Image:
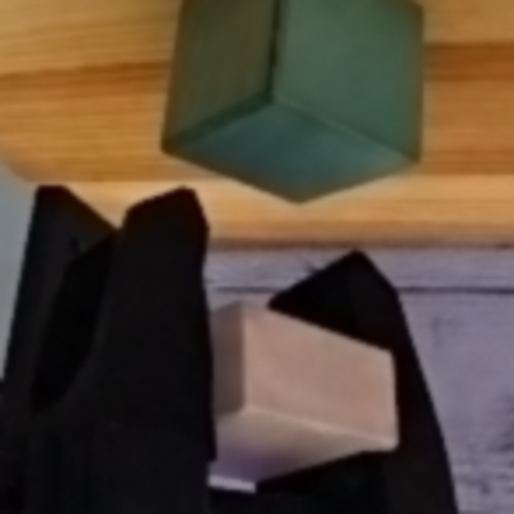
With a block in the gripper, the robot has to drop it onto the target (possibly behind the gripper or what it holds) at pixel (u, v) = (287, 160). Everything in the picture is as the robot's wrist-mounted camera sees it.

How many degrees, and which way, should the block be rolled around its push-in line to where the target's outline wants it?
6° counterclockwise.
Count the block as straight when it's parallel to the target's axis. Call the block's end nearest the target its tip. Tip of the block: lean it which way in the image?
Right
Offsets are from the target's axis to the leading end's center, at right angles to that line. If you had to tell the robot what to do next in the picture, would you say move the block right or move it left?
I'd say move it right.
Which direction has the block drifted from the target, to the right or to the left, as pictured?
It has drifted to the left.
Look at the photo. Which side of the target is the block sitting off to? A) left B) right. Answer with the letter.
A
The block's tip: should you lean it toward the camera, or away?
toward
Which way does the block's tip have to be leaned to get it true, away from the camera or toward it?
Toward
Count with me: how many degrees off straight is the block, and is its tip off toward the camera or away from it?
9 degrees, away from the camera.
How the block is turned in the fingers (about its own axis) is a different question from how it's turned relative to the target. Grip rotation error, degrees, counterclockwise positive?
-8°
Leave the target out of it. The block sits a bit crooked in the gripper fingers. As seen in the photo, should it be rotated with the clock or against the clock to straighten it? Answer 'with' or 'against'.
against
